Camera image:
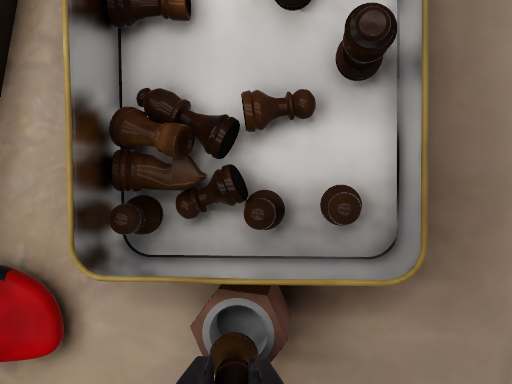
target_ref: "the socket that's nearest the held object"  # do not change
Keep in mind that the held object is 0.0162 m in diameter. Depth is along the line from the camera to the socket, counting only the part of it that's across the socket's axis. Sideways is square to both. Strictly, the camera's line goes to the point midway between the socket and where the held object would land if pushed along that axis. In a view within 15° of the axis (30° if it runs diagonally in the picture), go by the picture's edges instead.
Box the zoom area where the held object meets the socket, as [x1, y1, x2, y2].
[180, 264, 300, 384]
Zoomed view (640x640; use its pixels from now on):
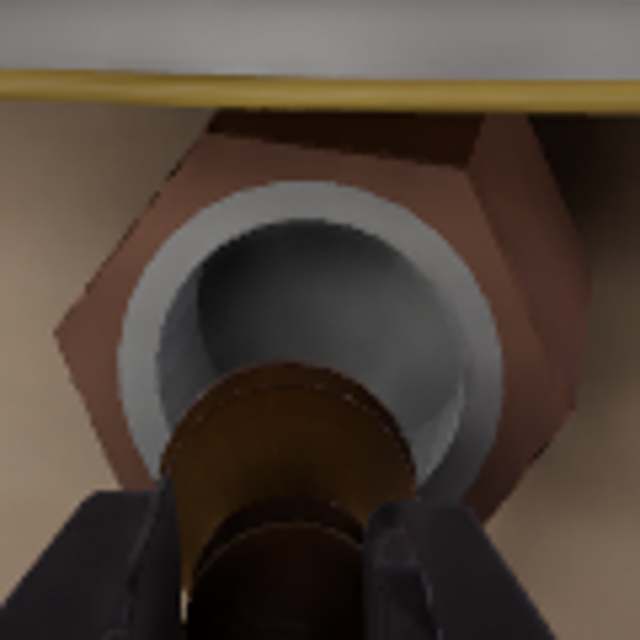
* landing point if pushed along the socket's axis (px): [308, 423]
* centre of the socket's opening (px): [309, 373]
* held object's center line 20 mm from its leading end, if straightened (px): [231, 604]
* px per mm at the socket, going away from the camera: 14.6
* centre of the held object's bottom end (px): [286, 473]
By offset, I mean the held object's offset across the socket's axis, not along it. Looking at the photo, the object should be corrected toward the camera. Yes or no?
Yes
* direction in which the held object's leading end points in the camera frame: [-0.05, -0.04, 1.00]
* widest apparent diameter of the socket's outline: 314 px
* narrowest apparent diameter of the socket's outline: 299 px
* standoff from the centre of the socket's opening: 9.2 mm
